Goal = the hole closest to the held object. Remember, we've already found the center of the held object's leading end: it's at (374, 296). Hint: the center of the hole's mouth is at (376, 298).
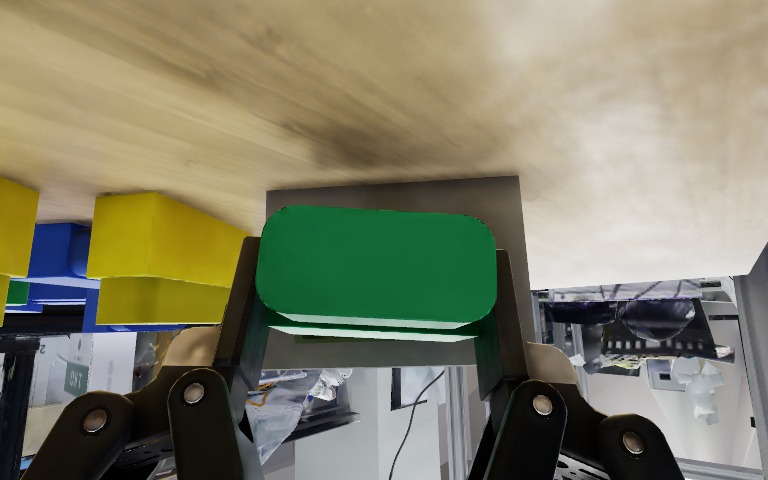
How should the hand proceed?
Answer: Swing the held object's tail end 7.7° left and 5.2° down in the image, pivoting on its leading end. Twist it 4.3° counterclockwise, as seen from its tail end. Move the held object 0.6 mm left. Then push it straight in.
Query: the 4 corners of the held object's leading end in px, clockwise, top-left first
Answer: (296, 253), (454, 261), (454, 342), (287, 333)
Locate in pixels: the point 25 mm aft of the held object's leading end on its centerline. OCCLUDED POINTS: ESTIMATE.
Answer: (375, 285)
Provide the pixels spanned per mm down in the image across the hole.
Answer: 2.4
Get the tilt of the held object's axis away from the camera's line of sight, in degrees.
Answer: 8.7°
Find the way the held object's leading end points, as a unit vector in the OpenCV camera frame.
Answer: [-0.04, 0.29, 0.96]
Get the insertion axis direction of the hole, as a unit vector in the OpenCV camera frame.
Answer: [0.09, 0.20, 0.98]
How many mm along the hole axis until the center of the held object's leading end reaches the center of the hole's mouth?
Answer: Hard to tell from nearly end-on: roughly 4 to 22 mm. A look from the side would help.
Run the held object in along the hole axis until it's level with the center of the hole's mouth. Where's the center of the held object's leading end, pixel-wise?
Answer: (377, 298)
